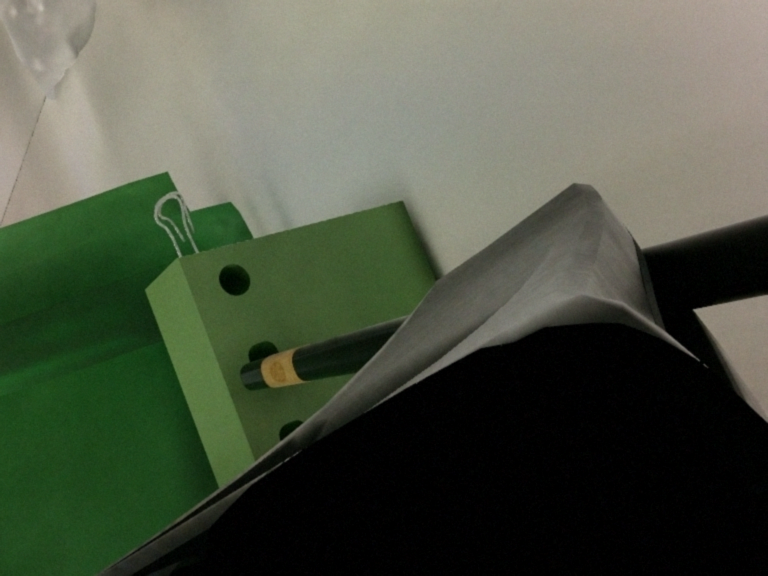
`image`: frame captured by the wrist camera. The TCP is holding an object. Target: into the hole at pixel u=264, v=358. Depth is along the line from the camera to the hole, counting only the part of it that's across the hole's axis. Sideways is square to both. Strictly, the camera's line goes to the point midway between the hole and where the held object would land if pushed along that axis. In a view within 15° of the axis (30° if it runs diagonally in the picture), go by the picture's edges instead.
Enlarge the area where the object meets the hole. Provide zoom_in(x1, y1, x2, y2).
zoom_in(180, 320, 320, 460)
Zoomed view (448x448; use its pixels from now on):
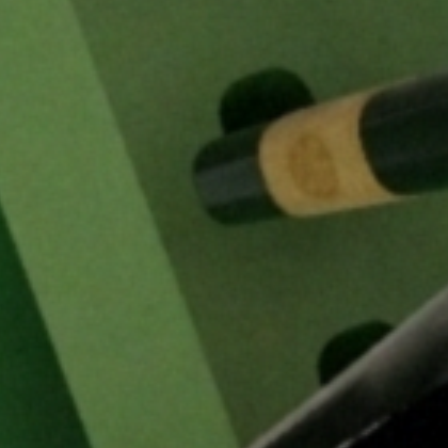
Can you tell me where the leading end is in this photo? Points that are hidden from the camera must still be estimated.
[235, 178]
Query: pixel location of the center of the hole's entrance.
[271, 122]
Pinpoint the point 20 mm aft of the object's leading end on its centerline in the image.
[323, 158]
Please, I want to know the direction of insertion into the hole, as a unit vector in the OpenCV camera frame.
[-0.52, 0.28, 0.81]
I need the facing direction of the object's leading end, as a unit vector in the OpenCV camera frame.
[-0.44, 0.17, 0.88]
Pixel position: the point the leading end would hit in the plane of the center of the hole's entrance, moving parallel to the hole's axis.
[192, 199]
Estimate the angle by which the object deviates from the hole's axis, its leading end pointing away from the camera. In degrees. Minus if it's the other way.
8
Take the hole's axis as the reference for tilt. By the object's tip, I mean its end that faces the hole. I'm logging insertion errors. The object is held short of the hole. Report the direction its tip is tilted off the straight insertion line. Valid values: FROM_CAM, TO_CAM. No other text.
FROM_CAM
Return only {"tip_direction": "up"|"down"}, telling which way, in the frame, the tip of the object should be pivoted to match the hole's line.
{"tip_direction": "down"}
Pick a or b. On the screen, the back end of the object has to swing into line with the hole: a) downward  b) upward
b
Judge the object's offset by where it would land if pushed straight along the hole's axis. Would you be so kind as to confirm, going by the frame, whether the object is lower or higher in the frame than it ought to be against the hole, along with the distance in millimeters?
Lower, 3 mm
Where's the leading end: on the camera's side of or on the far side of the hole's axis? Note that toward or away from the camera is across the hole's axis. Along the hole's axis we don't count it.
camera's side
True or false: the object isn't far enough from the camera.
True
